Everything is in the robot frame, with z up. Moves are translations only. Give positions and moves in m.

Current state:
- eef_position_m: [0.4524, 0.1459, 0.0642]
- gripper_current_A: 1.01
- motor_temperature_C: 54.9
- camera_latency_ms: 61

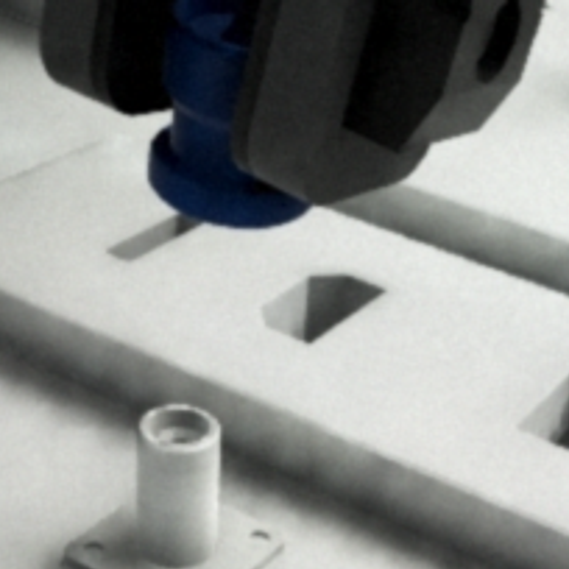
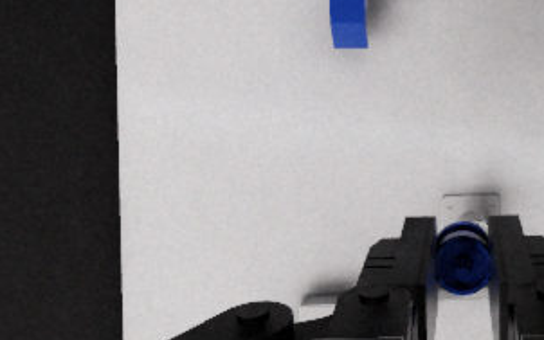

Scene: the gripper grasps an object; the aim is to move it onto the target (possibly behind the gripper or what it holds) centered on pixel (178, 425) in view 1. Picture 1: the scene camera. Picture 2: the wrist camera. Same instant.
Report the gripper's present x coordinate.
0.4524
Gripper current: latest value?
1.01 A
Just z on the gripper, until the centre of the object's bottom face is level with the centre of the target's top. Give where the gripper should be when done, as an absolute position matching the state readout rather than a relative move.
[0.4524, 0.1459, 0.0357]
